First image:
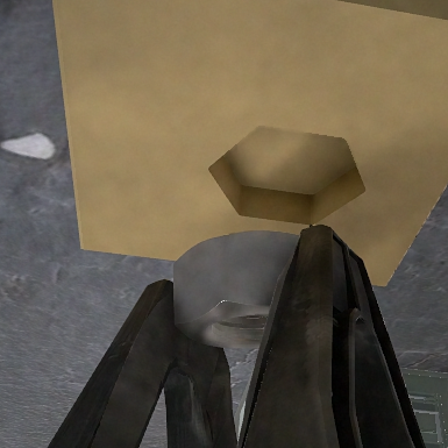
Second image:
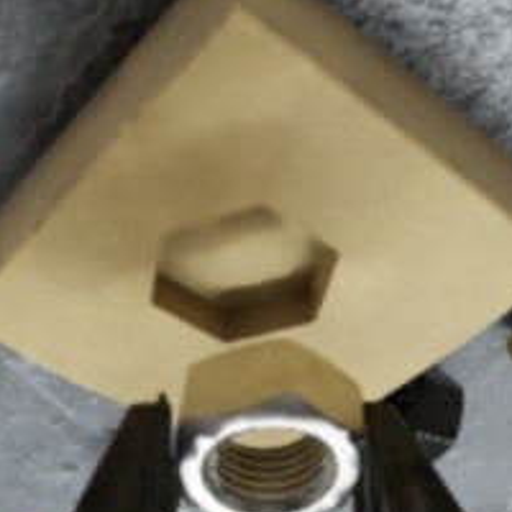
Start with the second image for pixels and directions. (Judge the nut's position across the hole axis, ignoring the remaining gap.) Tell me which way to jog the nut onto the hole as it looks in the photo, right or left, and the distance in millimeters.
Left, 2.9 millimeters
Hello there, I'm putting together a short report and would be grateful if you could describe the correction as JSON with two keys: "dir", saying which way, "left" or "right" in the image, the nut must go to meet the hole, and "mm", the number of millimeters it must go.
{"dir": "left", "mm": 2.9}
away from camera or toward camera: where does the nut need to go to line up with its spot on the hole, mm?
toward camera, 5.7 mm
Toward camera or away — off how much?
5.7 mm away from the camera.
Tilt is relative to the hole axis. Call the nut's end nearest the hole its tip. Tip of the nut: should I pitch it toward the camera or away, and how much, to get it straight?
Toward, 12.4°
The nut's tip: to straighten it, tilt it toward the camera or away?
Toward, by 12.4°.
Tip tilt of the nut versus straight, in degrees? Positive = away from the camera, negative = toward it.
+12.4°
